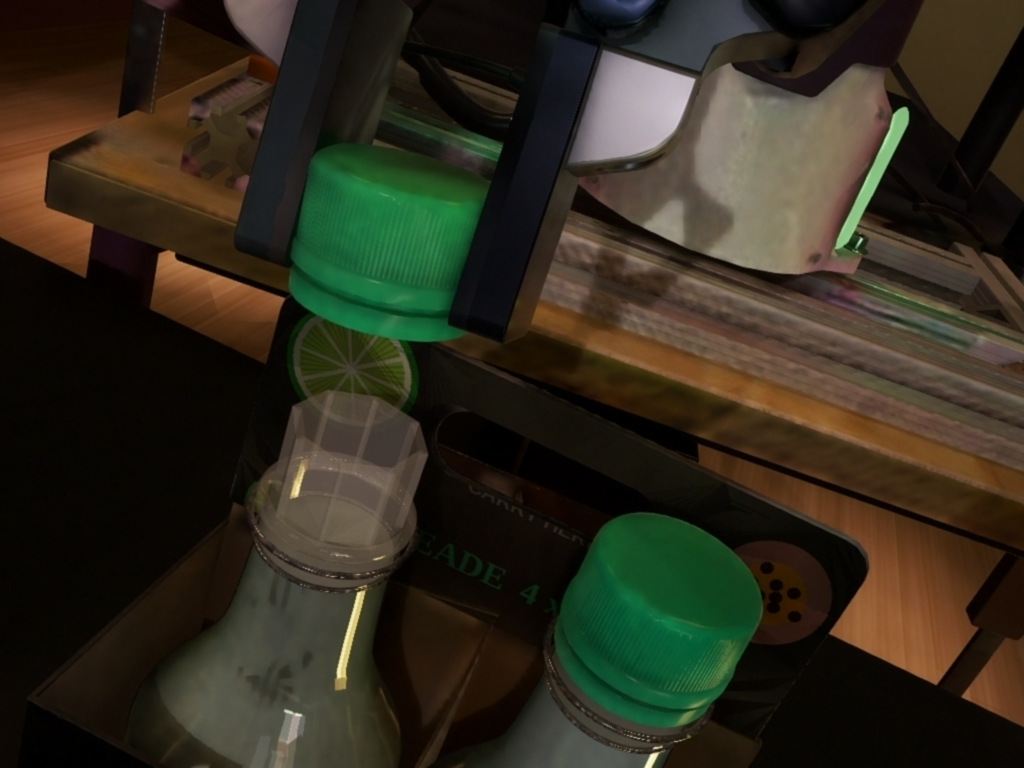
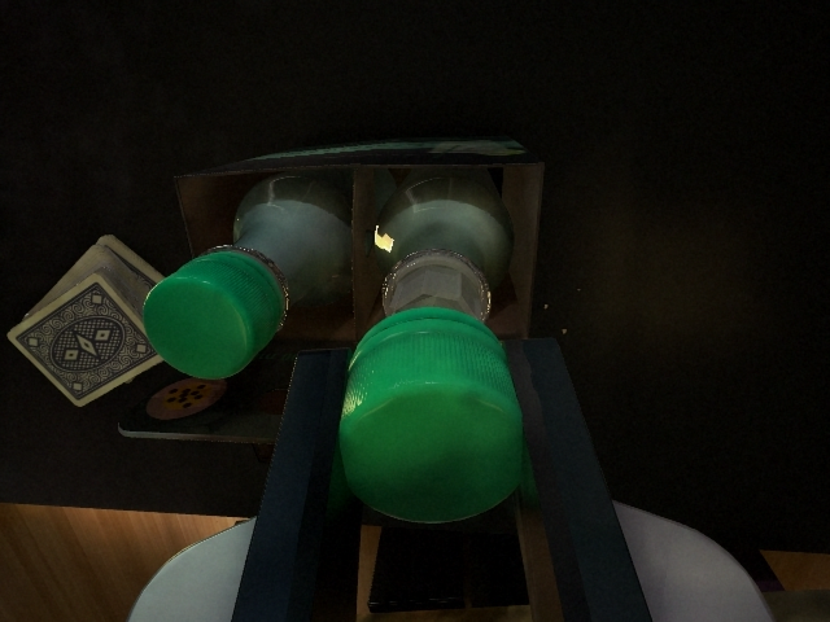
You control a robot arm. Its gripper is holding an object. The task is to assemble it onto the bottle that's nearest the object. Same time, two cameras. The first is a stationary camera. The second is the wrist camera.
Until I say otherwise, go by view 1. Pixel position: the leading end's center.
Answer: (382, 302)
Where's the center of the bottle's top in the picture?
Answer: (360, 430)
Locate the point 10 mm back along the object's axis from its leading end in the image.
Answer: (398, 231)
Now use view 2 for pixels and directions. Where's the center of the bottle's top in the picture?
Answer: (431, 333)
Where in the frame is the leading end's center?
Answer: (428, 374)
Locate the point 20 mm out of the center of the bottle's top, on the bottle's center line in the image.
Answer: (425, 386)
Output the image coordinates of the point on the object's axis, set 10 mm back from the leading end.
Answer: (431, 417)
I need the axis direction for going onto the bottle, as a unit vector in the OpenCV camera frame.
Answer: [0.09, -0.41, 0.91]
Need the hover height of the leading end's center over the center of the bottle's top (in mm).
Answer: 22.9
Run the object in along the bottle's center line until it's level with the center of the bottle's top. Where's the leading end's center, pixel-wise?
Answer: (435, 315)
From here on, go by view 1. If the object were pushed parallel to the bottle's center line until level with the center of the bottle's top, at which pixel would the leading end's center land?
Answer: (342, 440)
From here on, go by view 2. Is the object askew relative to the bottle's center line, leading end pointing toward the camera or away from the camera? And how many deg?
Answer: 4 degrees toward
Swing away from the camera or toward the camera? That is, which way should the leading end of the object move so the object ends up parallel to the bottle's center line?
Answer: away
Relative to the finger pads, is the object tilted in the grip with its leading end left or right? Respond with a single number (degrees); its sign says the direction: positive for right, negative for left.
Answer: -1
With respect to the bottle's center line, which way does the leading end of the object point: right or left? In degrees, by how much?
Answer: 6 degrees left
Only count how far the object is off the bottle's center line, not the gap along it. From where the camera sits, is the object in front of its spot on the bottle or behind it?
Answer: in front
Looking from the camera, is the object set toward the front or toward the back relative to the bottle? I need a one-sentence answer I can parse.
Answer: It is set toward the front.
